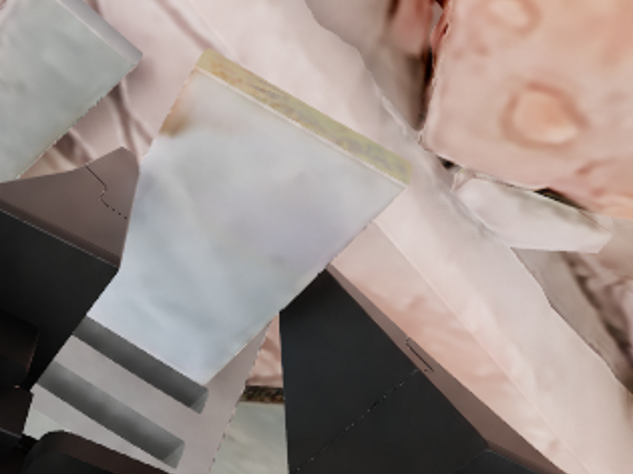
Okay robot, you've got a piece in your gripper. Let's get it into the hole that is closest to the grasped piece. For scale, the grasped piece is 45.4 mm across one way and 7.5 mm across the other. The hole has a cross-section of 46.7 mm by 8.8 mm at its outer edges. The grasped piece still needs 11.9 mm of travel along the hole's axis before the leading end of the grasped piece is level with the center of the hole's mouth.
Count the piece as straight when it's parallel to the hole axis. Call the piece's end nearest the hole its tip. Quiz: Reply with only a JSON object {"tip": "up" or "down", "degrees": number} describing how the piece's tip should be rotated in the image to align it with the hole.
{"tip": "down", "degrees": 2}
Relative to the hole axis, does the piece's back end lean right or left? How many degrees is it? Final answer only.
Left, 1°
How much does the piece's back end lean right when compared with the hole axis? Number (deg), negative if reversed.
-1
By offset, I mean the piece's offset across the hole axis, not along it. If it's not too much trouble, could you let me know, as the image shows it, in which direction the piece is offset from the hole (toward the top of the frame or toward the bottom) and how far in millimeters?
Toward the top of the frame, 2.2 mm
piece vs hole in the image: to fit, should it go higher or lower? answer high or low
low
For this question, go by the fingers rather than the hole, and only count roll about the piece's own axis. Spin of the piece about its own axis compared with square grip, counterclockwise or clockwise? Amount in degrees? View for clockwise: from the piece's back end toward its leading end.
Clockwise, 11°
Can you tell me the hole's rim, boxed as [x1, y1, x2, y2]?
[63, 307, 211, 415]
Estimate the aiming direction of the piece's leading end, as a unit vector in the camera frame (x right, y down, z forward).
[-0.35, 0.54, 0.77]
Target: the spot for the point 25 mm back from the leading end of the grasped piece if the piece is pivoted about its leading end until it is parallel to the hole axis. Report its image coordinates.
(169, 294)
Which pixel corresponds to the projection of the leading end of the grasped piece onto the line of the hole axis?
(152, 344)
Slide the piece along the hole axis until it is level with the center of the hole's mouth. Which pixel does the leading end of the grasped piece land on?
(126, 352)
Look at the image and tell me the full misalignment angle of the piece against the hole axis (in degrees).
2°
